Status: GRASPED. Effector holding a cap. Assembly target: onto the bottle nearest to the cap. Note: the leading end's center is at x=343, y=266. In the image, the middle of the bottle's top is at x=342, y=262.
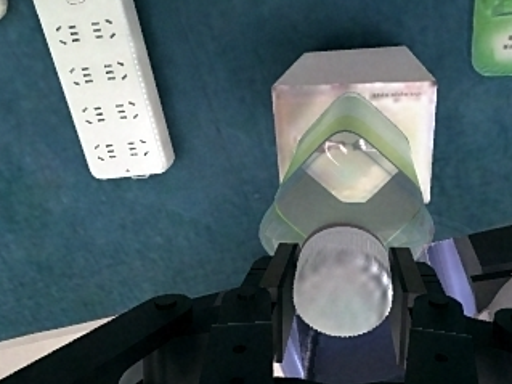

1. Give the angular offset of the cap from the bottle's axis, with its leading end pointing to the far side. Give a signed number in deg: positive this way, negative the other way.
-2
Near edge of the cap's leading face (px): x=347, y=226
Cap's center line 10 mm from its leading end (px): x=342, y=284
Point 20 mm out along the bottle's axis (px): x=339, y=298
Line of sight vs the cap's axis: 35 deg
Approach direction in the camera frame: [0.06, -0.34, 0.94]
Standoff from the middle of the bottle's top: 2.8 mm
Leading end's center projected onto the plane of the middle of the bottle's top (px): x=344, y=261
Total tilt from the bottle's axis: 2 deg
